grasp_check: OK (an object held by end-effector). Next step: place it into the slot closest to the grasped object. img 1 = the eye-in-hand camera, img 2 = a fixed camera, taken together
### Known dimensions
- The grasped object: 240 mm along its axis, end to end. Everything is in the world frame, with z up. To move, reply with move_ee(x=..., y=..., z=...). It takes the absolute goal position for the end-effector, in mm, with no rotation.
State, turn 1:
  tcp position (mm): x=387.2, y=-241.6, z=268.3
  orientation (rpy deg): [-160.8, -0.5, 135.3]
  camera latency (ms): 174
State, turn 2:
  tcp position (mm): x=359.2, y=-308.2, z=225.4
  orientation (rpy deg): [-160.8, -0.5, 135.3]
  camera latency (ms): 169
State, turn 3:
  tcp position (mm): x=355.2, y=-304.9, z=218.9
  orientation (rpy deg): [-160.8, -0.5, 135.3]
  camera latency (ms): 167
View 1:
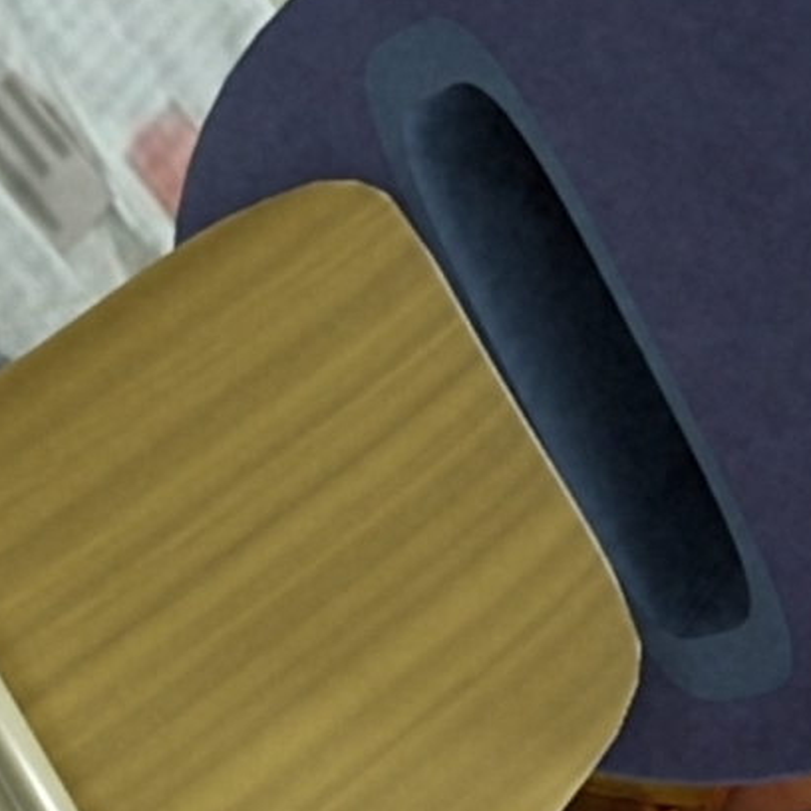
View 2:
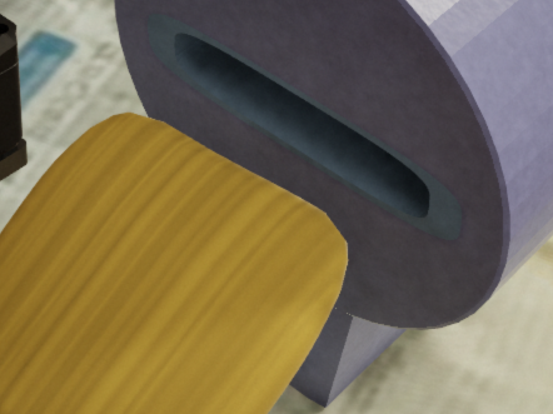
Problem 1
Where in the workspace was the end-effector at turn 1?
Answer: x=387.2, y=-241.6, z=268.3
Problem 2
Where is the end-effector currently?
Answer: x=355.2, y=-304.9, z=218.9
